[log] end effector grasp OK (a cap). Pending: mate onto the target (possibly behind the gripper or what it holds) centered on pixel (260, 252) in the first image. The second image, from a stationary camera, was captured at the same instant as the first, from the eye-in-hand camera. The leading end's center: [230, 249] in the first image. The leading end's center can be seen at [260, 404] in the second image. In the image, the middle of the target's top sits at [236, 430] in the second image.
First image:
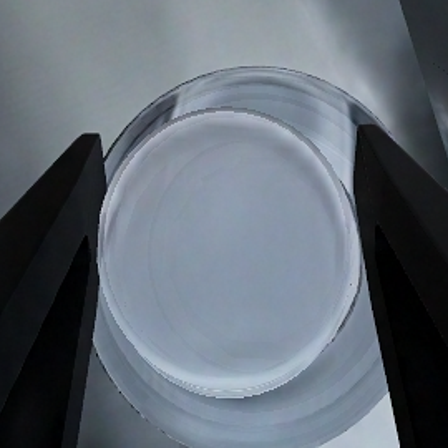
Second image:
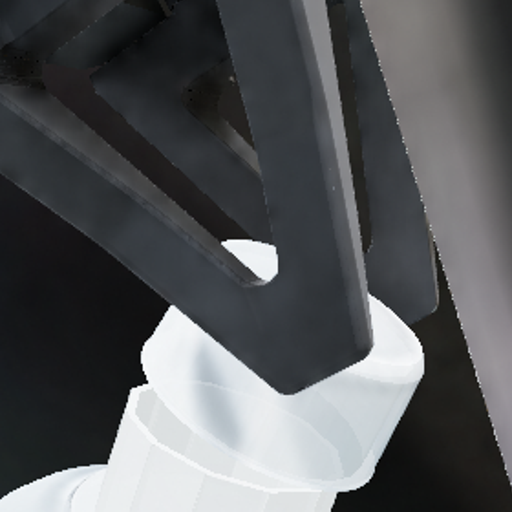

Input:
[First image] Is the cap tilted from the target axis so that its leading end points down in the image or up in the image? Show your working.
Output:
Leading end at [230, 249]
20 mm back along its center line: [232, 230]
If it were straight, that would be at [232, 255]
The difference has a component of 24.6 px up in the image
At about 7.38 px/mm, that's 24.6 / 7.38 = 3.3 mm
Its back end leans asin(3.3 / 20) = 9° that way, so its leading end points down in the image
Answer: Down
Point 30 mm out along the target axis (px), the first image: [271, 262]
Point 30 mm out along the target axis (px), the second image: [296, 256]
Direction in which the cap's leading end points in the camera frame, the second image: [-0.45, 0.85, 0.27]
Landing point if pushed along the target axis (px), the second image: [253, 424]
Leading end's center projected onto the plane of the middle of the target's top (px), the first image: [230, 248]
